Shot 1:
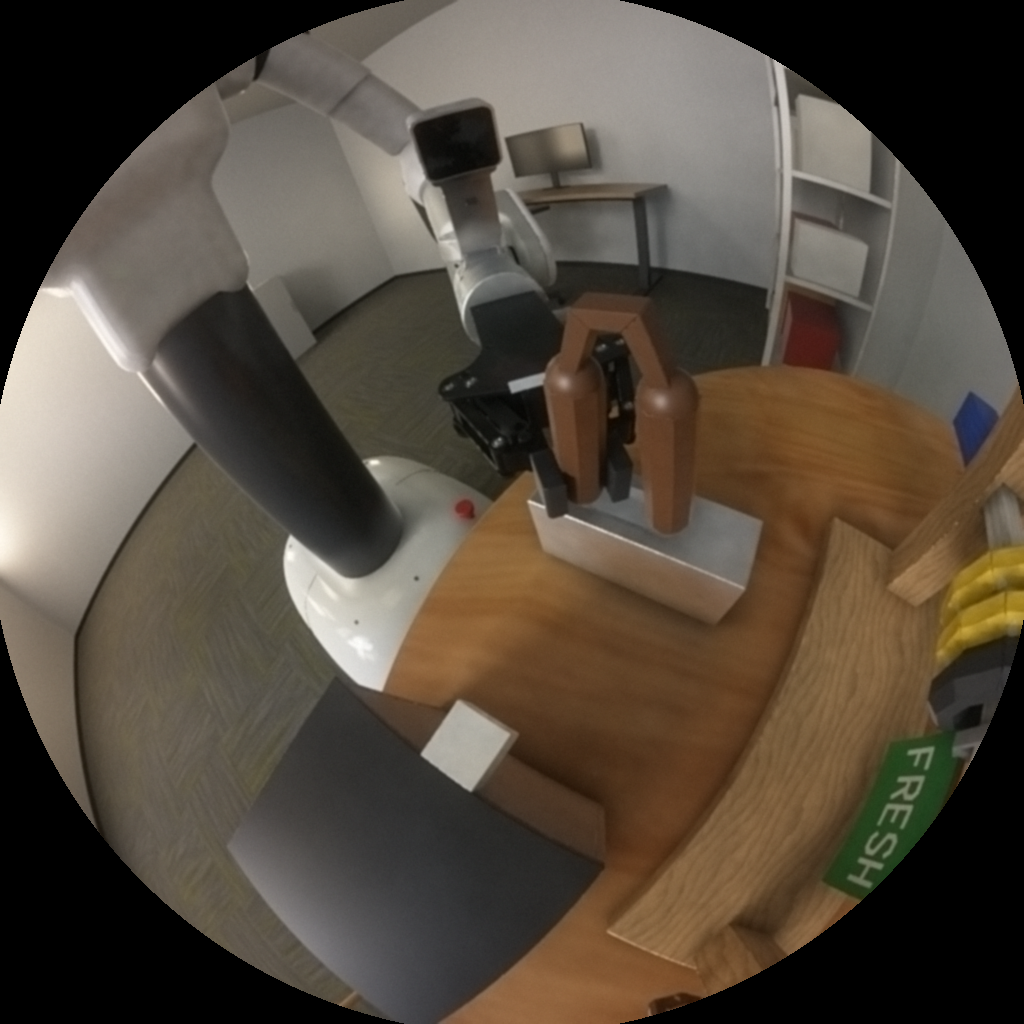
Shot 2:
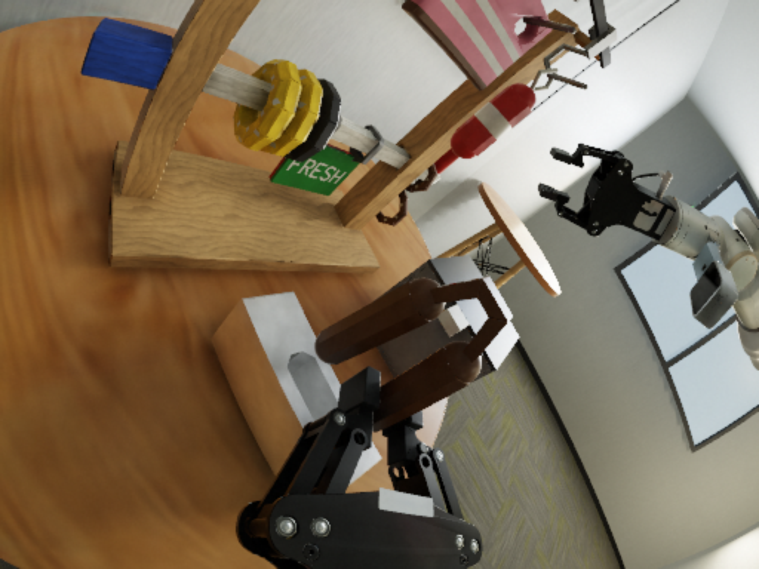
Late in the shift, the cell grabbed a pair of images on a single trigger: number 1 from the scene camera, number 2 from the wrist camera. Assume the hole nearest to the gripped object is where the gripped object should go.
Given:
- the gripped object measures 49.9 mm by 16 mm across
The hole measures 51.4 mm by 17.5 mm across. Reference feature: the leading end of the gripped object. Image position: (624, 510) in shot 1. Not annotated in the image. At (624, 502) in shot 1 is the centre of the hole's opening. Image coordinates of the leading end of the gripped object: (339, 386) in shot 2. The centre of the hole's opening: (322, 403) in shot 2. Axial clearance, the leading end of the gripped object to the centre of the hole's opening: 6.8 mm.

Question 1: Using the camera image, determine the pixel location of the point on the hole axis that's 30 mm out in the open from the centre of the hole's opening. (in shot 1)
(625, 450)

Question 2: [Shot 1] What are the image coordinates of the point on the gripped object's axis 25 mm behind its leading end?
(623, 467)

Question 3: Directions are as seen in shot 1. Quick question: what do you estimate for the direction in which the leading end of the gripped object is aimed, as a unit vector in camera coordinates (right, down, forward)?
[0.26, 0.55, 0.79]

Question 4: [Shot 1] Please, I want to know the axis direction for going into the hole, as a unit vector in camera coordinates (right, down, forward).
[0.23, 0.57, 0.79]

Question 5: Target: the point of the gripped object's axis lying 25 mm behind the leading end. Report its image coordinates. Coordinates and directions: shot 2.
(378, 366)

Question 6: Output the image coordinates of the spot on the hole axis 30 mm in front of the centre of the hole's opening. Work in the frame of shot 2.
(366, 380)

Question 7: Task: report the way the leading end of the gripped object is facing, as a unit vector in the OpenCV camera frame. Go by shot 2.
[-0.70, 0.51, 0.50]

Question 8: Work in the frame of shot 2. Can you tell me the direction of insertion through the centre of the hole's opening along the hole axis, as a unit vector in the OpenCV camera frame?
[-0.67, 0.53, 0.52]

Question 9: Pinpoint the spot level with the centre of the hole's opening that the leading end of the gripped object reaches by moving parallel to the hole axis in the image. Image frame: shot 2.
(330, 391)

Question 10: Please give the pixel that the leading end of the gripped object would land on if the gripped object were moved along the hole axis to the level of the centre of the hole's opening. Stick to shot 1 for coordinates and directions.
(624, 520)

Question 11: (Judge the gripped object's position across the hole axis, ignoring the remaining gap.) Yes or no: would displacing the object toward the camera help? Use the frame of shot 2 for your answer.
Yes

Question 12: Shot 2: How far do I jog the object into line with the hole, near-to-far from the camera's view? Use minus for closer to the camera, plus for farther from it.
-7.8 mm

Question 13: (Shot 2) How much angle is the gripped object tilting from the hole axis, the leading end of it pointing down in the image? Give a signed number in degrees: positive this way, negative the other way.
-1

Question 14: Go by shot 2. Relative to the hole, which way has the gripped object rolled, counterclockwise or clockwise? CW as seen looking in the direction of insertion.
counterclockwise

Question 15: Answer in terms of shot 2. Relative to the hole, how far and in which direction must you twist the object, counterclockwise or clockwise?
Twist it 2° clockwise.

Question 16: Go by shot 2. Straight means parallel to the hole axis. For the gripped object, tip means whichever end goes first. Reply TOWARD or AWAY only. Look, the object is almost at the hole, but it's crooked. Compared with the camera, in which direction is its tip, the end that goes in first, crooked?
TOWARD

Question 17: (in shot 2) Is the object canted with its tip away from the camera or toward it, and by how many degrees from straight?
Tip toward the camera, 2°

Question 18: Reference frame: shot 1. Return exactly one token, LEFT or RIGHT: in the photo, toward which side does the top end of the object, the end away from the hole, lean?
LEFT

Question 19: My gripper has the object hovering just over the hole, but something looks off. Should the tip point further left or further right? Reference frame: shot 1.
Further left.
